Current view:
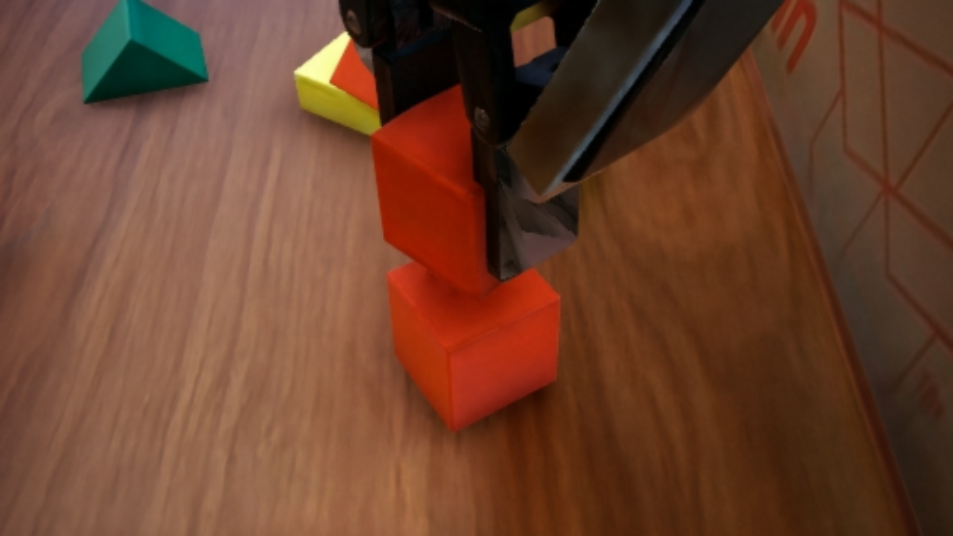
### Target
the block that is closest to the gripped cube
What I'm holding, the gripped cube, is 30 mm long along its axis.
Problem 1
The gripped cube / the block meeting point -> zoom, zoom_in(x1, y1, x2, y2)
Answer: zoom_in(280, 90, 620, 430)
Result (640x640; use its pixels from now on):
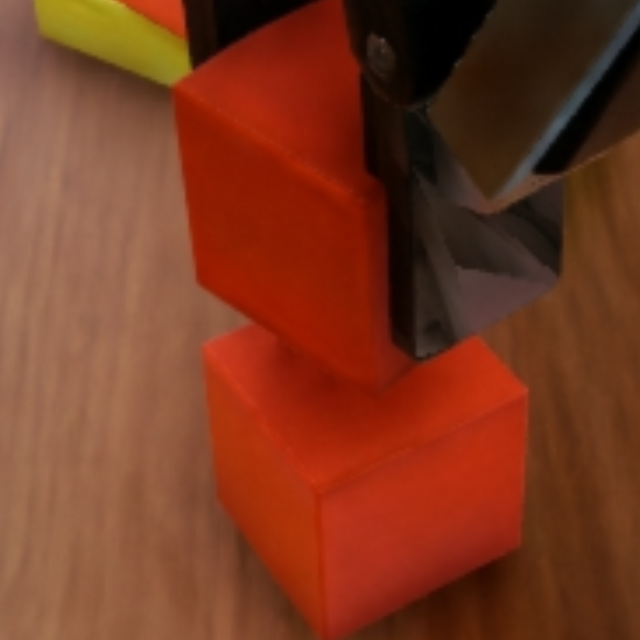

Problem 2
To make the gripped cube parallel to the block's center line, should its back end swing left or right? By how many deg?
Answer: Right, 0.7°

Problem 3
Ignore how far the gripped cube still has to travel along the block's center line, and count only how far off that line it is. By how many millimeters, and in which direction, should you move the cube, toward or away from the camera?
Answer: 4.0 mm toward the camera

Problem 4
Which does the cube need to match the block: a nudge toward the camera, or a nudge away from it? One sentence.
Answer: It needs a nudge toward the camera.

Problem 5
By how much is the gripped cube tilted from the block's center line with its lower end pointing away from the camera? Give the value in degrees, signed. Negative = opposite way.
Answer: 0.4

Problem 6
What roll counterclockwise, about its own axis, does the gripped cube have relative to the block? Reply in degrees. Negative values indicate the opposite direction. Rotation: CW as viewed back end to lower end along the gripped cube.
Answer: 15.1

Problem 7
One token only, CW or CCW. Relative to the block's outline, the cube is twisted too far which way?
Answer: CCW

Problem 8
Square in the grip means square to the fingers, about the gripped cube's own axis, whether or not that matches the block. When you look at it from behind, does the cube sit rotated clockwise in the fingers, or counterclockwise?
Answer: counterclockwise

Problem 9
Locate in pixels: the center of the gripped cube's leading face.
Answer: (366, 277)

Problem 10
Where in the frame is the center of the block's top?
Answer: (362, 366)

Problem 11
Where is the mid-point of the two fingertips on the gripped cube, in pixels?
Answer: (375, 233)

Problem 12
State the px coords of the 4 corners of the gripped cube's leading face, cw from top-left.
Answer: (193, 284), (360, 164), (540, 270), (373, 405)

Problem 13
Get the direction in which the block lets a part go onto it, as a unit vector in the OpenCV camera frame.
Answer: [0.03, 0.71, 0.71]

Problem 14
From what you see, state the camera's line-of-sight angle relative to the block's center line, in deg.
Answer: 44.1°

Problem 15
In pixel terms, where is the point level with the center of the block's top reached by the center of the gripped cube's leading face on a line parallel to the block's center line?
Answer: (369, 342)

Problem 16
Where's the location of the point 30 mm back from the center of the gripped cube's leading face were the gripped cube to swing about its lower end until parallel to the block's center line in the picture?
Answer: (359, 76)

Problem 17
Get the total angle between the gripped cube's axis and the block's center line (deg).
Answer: 0.8°
